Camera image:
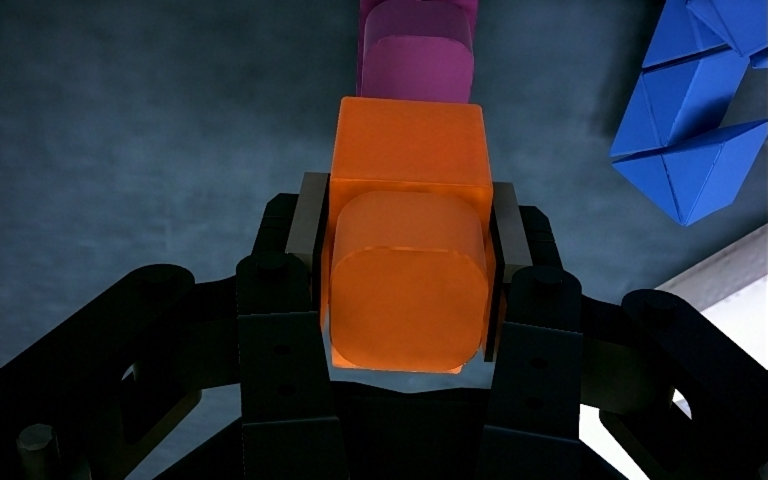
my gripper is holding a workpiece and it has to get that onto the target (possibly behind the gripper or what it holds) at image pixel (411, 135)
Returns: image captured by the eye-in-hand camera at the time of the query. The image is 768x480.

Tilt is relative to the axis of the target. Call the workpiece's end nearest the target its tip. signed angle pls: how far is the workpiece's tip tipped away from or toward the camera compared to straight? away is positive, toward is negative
+9.0°
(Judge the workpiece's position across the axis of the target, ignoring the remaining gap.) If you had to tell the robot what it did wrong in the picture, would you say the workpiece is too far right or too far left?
I'd say it's too far left.
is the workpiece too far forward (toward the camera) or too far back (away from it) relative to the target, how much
too far forward, 1.8 mm
